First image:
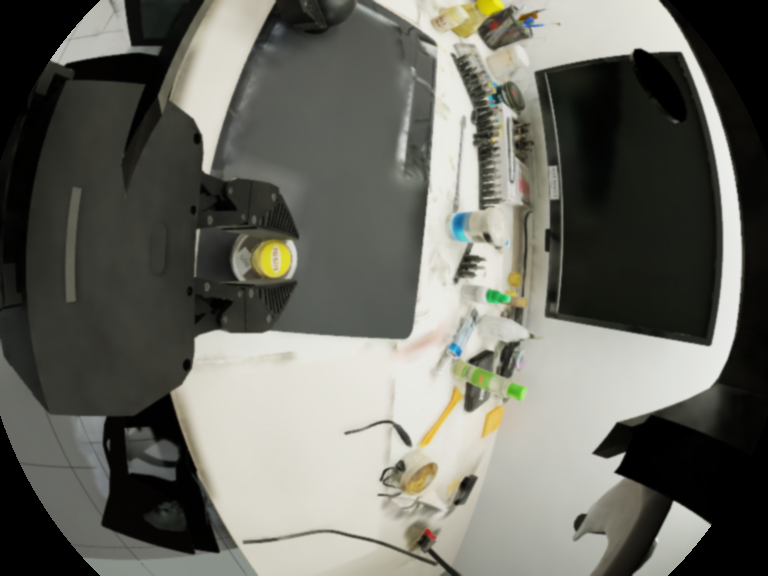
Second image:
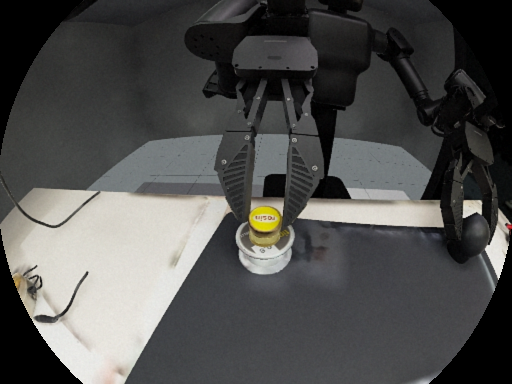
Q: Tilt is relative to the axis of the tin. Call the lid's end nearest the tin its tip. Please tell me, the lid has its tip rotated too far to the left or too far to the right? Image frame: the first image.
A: Too far to the left.

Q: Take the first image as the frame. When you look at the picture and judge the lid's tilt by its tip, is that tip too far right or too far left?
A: The tip is too far left.

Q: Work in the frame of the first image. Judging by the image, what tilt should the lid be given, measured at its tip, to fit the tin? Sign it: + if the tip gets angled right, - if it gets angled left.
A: 11°
